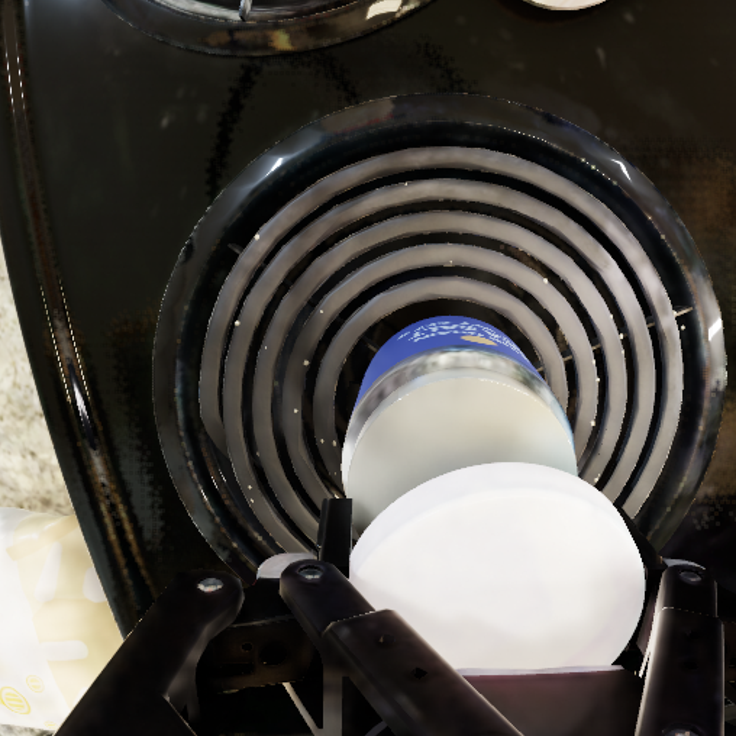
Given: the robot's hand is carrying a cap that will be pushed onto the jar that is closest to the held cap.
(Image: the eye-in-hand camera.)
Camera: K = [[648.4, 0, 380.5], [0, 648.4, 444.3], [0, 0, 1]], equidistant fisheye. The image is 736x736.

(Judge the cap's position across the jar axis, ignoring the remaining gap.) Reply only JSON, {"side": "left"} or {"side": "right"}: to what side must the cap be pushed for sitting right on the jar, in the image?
{"side": "left"}
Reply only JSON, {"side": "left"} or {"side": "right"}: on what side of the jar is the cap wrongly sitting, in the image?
{"side": "right"}
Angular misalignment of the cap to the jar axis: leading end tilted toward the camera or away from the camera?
Toward
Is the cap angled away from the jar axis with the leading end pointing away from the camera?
No
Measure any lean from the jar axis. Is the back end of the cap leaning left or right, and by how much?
Right, 2°
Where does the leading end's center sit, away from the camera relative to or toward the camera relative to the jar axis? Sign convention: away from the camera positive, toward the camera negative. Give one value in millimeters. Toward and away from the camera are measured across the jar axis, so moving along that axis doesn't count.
+14
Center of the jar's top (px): (463,492)
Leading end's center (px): (490,592)
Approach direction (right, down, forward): [0.04, -0.32, 0.95]
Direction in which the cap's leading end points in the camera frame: [-0.02, -0.43, 0.90]
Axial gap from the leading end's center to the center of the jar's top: 26 mm
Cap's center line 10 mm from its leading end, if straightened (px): (495,617)
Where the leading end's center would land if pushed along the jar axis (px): (479,540)
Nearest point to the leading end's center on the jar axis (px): (473,538)
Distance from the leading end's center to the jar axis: 14 mm
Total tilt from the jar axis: 8 degrees
